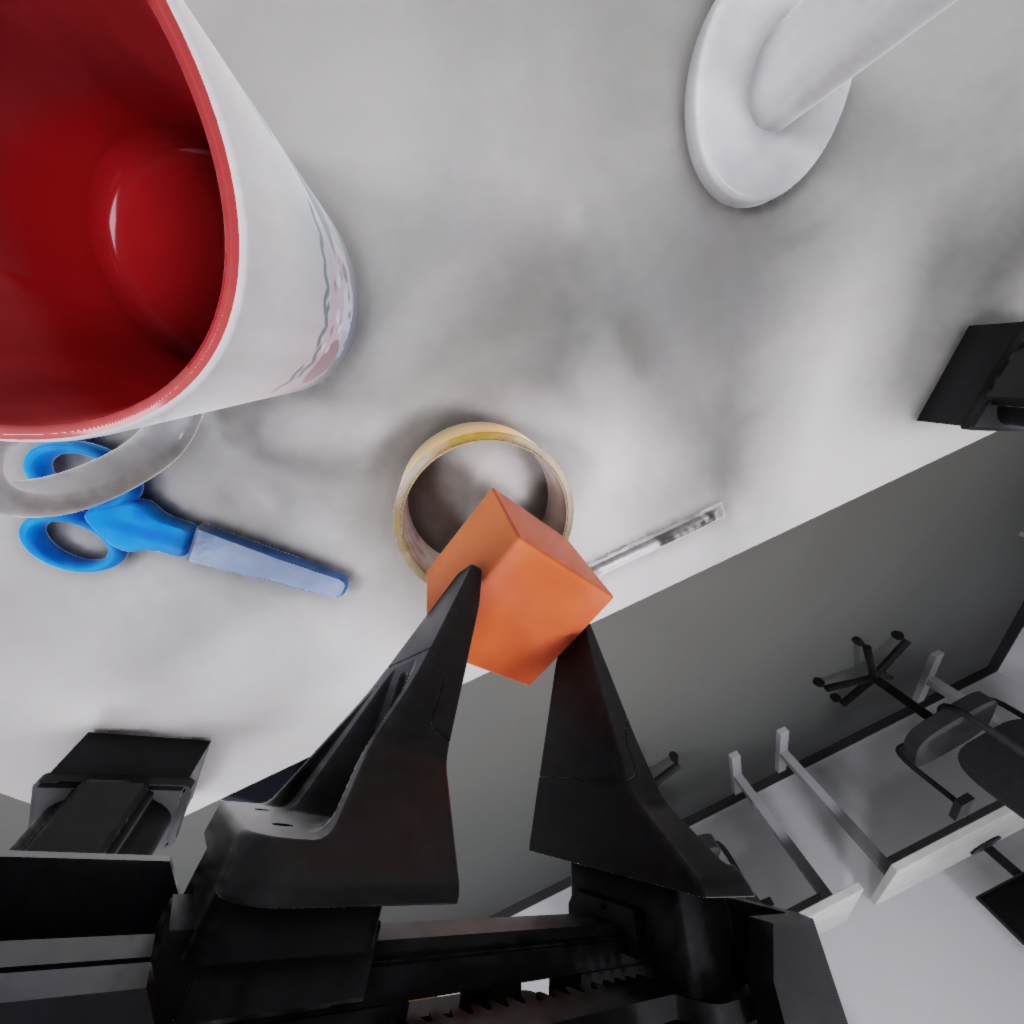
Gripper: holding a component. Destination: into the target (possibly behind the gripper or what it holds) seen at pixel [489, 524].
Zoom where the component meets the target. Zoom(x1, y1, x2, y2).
zoom(330, 340, 680, 690)
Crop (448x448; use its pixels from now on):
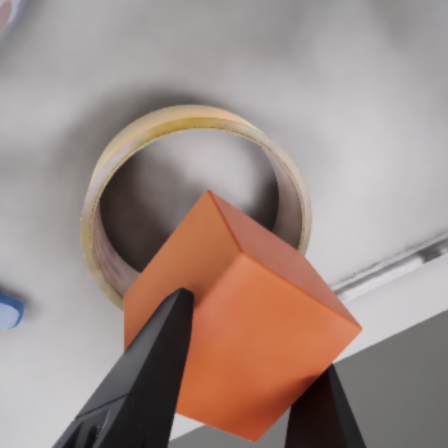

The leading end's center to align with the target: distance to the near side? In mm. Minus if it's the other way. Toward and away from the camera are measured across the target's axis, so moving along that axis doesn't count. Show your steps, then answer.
Leading end at (216, 274), target at (203, 236)
Gap along the axis ≈ 3.1 mm
Pushed straight in, it lands at (215, 270)
Its miss has a component of 35.9 px to the far side
Scale that way ≈ 2.23 px/mm
Offset = 35.9 / 2.23 = 16.1 mm
Final answer: 16.1
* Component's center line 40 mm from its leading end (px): (243, 343)
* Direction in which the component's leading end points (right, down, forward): [-0.24, -0.40, 0.88]
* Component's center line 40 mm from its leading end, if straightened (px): (240, 343)
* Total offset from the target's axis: 16.1 mm
